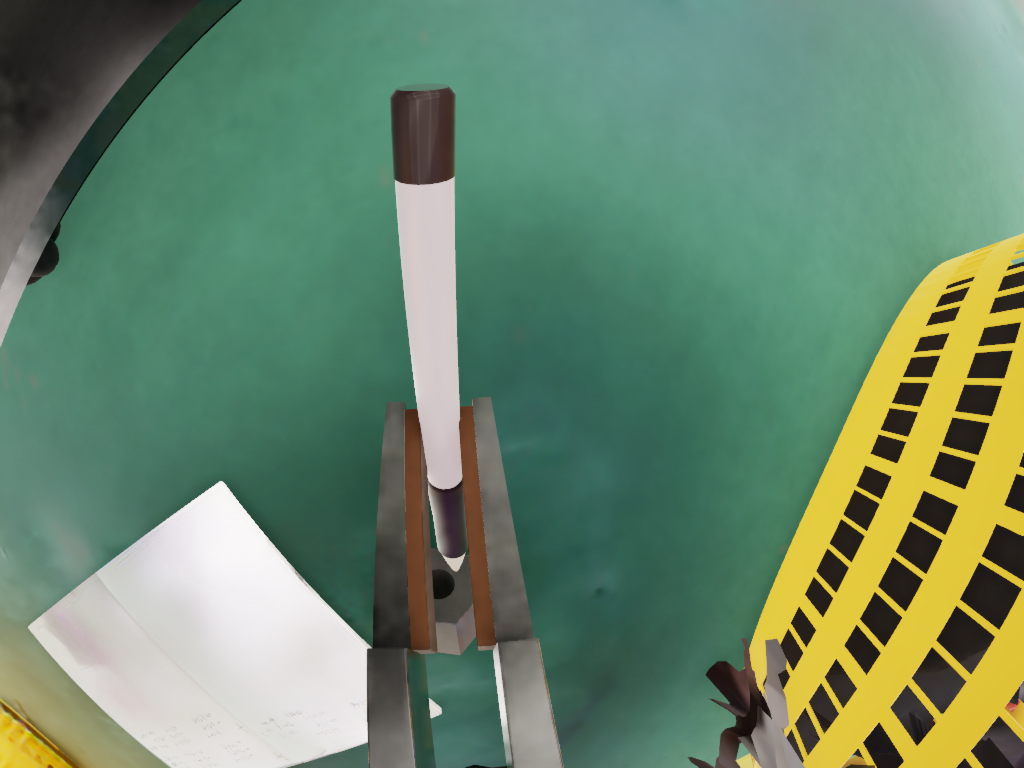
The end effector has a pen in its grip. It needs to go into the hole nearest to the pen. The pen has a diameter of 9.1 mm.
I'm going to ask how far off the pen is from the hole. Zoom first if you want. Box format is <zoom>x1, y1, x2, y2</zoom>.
<zoom>410, 520, 550, 660</zoom>
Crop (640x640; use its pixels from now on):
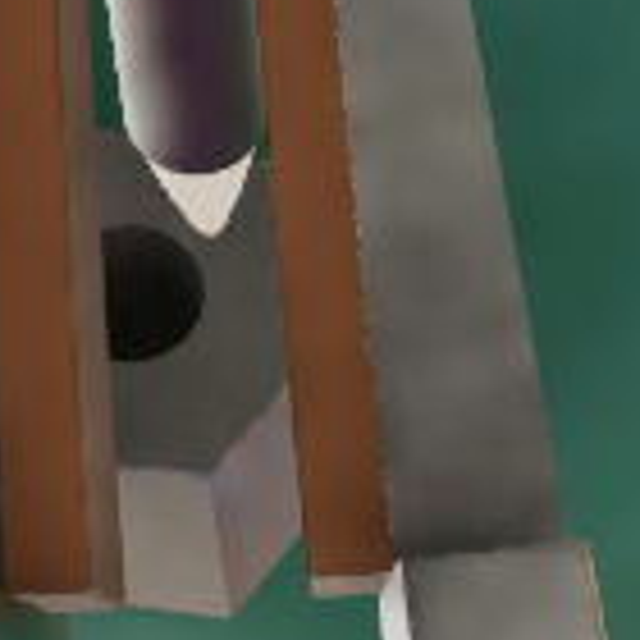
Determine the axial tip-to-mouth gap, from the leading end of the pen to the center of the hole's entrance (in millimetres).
18.3
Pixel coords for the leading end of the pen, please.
(211, 234)
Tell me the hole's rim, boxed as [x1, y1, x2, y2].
[53, 225, 204, 362]
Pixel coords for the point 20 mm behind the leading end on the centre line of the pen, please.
(196, 118)
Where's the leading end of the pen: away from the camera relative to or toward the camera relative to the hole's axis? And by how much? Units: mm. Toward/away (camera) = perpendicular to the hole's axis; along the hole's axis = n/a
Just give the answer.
3.5 mm toward
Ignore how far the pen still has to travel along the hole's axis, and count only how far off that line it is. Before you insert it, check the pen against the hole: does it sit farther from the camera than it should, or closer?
Closer
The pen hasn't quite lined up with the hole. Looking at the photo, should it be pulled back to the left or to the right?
It should be pulled back to the left.
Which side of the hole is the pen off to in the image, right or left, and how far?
Right, 6.9 mm
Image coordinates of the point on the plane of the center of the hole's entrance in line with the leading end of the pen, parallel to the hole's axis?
(219, 321)
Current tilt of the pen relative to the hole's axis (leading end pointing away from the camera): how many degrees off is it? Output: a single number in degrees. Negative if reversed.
0
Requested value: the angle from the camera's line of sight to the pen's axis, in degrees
23
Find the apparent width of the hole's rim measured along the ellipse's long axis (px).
151
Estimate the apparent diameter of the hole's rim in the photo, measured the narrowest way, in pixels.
136
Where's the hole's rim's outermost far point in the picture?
(119, 225)
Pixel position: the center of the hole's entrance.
(128, 293)
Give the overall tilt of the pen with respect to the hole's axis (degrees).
1
